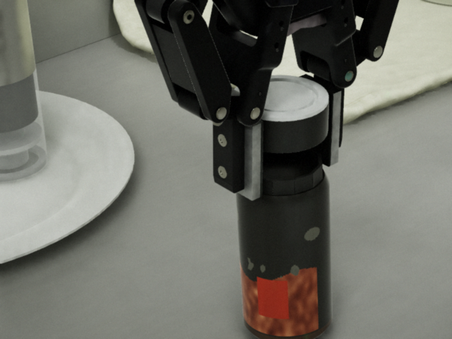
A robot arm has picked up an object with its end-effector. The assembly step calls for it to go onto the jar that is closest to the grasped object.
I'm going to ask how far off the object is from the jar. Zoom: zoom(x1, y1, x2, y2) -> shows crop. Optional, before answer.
zoom(220, 70, 380, 230)
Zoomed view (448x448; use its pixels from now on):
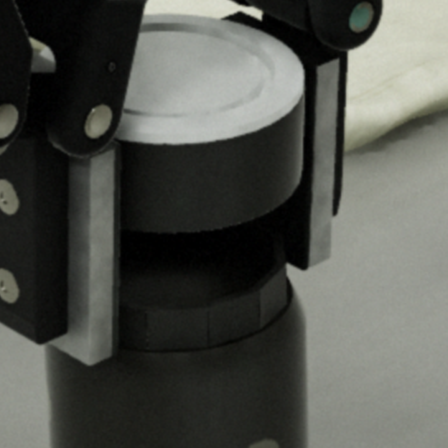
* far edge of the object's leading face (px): [164, 107]
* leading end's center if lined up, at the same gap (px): [168, 181]
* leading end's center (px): [166, 168]
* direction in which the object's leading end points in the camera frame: [0.01, 0.87, 0.49]
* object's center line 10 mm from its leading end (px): [167, 110]
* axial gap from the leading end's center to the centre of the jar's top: 12.8 mm
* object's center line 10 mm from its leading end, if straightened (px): [164, 109]
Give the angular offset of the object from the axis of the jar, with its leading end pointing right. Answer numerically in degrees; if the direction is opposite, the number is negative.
-2.9
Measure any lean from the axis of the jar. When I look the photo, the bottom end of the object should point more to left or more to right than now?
right
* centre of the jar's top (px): [171, 256]
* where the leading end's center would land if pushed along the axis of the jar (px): [169, 242]
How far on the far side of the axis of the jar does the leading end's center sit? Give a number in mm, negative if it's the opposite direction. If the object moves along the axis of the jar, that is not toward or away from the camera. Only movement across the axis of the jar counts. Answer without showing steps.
4.5
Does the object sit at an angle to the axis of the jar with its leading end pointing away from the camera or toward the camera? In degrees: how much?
away, 1.8 degrees
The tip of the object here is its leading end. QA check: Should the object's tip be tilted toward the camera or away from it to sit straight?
The tip should be tilted 1.8° toward the camera.
